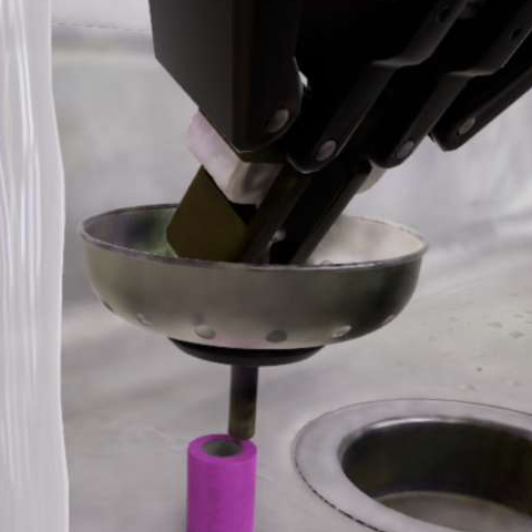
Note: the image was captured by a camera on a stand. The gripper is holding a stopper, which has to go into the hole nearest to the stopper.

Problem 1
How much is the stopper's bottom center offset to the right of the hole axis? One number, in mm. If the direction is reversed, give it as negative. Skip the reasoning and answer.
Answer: 4

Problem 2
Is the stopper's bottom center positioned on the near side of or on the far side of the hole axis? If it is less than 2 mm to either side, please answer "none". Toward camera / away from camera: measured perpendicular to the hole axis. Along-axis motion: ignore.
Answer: far side

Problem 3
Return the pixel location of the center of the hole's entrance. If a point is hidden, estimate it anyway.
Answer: (222, 448)

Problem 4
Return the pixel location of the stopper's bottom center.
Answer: (241, 436)

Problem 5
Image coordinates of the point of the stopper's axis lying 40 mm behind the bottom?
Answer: (249, 279)

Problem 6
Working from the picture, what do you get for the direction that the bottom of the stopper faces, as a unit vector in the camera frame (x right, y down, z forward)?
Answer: [-0.03, 0.95, 0.32]

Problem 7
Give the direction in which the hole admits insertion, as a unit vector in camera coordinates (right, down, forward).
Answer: [-0.02, 0.95, 0.31]

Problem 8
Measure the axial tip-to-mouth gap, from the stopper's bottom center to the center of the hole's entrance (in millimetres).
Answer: 1 mm

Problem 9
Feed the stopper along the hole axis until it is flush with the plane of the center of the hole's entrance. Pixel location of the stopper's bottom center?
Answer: (240, 441)
